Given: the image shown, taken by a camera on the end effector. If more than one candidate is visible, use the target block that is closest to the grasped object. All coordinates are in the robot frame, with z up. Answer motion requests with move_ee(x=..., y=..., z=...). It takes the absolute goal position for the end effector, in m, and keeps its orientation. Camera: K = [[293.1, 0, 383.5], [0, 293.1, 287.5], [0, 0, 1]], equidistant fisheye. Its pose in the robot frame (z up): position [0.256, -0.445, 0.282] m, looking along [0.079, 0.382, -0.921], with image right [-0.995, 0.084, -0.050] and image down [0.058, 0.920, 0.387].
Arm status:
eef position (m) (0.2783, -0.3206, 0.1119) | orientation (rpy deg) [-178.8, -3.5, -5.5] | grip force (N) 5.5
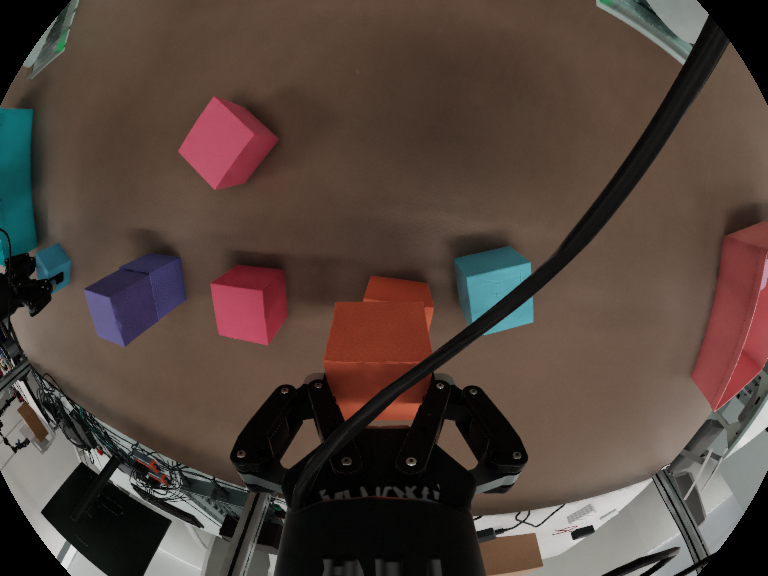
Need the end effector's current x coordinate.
0.2783 m
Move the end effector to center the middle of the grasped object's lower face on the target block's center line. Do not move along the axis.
move_ee(x=0.2694, y=-0.2977, z=0.1119)
